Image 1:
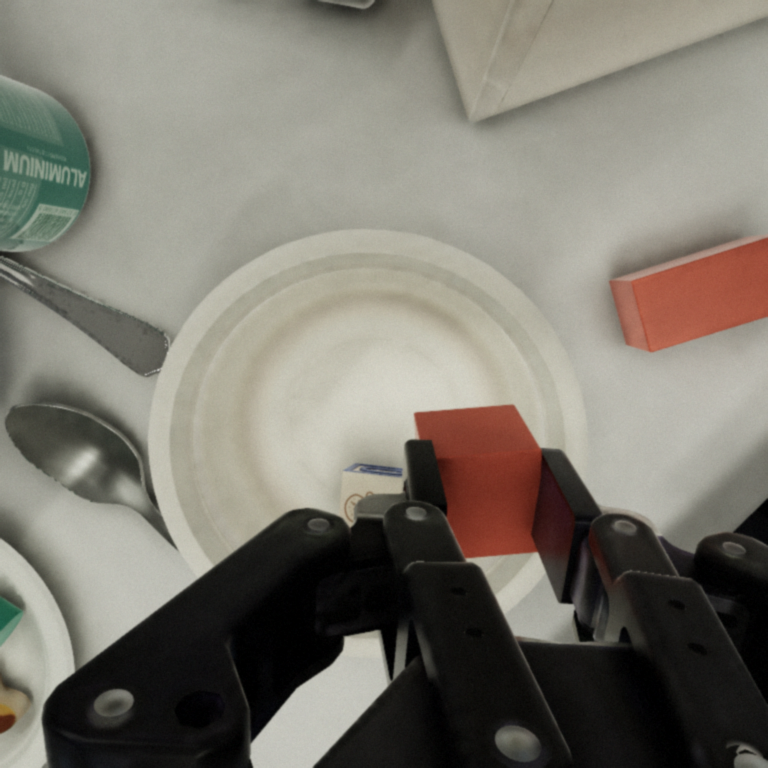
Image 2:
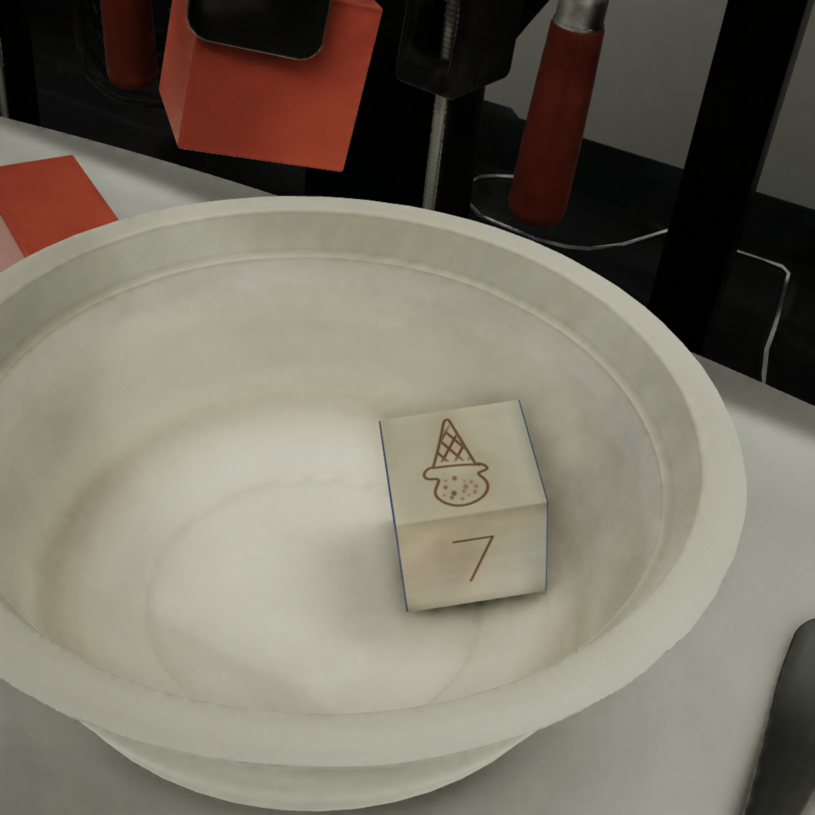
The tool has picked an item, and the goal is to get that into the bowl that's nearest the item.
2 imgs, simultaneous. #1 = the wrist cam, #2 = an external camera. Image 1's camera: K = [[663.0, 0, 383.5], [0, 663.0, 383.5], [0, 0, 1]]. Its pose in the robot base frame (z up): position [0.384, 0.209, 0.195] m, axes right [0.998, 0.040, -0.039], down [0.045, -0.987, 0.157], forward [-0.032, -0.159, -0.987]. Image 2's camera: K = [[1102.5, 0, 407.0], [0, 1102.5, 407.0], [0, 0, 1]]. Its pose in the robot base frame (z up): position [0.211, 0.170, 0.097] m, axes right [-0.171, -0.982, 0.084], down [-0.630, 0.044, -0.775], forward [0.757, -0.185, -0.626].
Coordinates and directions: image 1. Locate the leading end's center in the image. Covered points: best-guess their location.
x=465, y=454
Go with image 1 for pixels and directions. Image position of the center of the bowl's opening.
x=365, y=454
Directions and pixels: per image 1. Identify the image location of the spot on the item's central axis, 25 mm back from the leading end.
x=481, y=498
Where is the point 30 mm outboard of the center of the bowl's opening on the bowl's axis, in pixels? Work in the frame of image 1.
x=358, y=480
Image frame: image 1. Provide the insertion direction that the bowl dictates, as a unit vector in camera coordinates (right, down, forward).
[0.04, -0.16, 0.99]
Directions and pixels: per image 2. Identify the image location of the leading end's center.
x=248, y=131
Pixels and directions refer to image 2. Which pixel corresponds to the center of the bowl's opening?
x=324, y=396
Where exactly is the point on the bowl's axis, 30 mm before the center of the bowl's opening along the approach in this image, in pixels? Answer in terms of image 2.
x=331, y=257
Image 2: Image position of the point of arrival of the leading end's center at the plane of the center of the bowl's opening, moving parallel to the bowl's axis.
x=249, y=303
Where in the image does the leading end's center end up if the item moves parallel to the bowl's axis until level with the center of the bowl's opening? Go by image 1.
x=456, y=425
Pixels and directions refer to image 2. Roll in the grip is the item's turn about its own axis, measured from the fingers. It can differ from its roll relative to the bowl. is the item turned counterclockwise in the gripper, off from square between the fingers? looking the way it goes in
yes
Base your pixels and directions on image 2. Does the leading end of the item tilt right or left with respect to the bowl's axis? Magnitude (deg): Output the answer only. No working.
left, 11°
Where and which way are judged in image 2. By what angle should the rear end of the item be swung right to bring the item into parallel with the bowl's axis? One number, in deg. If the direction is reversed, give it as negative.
-11
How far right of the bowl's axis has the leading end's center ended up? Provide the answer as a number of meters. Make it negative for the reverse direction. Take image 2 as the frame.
-0.0150
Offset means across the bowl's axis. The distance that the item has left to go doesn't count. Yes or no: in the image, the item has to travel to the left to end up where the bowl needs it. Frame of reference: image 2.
No
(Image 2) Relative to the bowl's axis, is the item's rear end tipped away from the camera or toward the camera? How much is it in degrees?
away, 7°
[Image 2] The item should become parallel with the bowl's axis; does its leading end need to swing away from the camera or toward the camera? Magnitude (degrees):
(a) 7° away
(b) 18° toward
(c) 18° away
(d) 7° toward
a
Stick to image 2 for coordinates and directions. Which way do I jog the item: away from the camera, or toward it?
toward
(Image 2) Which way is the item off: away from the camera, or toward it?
away
